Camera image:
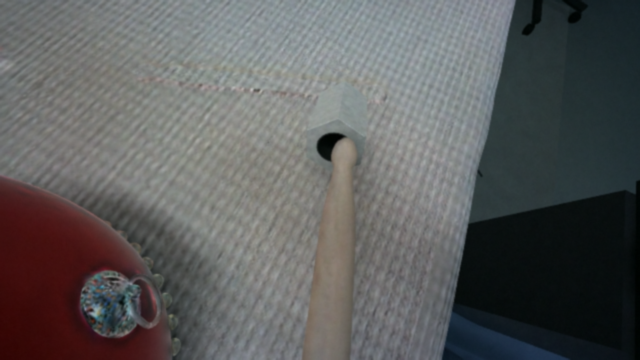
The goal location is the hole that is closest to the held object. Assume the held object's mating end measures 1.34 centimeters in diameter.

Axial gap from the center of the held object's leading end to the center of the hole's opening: 0.5 mm
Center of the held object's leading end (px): x=346, y=140
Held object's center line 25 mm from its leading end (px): x=342, y=178
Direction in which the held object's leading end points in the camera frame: [0.13, -0.83, 0.53]
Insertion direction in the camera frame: [0.15, -0.68, 0.72]
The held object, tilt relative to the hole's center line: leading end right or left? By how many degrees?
2° left
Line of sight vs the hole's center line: 36°
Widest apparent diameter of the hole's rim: 34 px
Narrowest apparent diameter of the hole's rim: 27 px
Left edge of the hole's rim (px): x=317, y=145
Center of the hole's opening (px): x=334, y=148
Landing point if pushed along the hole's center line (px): x=346, y=139
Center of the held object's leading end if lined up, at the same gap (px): x=334, y=148
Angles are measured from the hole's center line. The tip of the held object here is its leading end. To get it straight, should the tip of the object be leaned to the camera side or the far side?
Lean it 14° to the far side.
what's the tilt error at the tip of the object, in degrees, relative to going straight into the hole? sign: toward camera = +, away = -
+14°
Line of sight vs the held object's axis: 47°
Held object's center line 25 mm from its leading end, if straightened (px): x=342, y=170
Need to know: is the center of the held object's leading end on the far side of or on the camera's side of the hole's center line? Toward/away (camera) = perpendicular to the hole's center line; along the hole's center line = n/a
Camera's side
